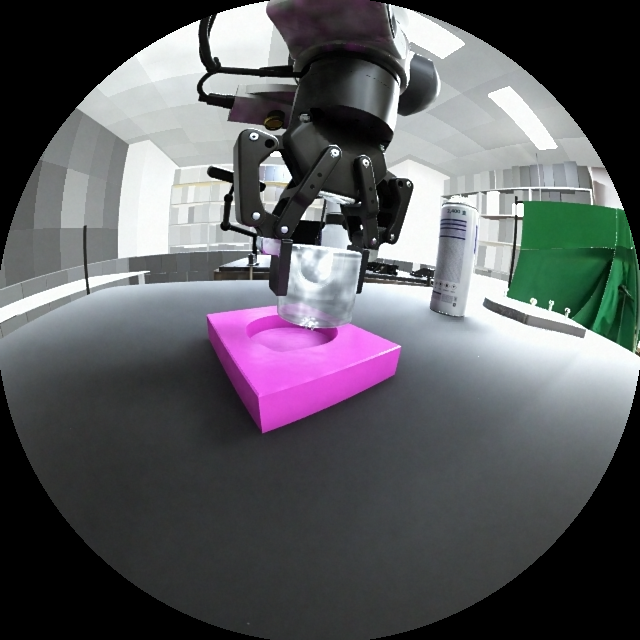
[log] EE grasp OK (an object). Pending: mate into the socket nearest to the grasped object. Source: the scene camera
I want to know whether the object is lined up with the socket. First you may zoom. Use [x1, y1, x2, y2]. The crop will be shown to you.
[200, 210, 400, 410]
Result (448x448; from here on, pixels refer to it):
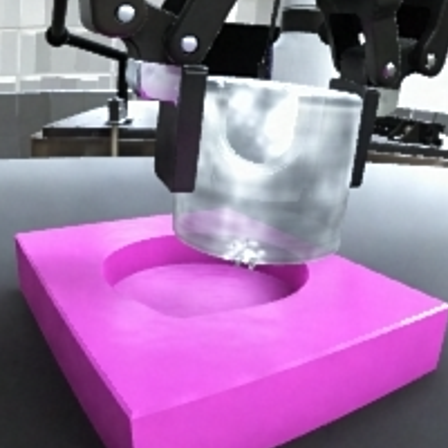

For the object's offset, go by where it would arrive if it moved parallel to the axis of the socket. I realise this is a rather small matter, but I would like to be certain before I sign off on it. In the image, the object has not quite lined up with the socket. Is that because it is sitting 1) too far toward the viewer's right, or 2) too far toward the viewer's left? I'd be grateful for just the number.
1

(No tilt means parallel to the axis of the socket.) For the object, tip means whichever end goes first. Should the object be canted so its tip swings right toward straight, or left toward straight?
Right

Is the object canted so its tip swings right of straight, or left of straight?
Left

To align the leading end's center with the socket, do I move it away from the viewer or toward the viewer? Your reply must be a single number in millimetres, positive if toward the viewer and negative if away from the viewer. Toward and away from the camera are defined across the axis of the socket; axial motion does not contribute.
28

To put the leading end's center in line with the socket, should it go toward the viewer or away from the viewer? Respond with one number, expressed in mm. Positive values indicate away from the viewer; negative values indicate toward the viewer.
-28

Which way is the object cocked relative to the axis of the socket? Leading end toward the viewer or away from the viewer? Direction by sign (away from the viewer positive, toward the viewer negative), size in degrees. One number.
3

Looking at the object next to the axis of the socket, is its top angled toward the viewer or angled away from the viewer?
toward
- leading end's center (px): [255, 232]
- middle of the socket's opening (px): [203, 267]
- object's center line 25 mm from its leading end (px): [263, 161]
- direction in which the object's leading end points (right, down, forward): [-0.12, 0.93, 0.35]
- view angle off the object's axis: 71°
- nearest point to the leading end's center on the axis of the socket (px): [203, 258]
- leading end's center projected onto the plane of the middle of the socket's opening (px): [254, 240]
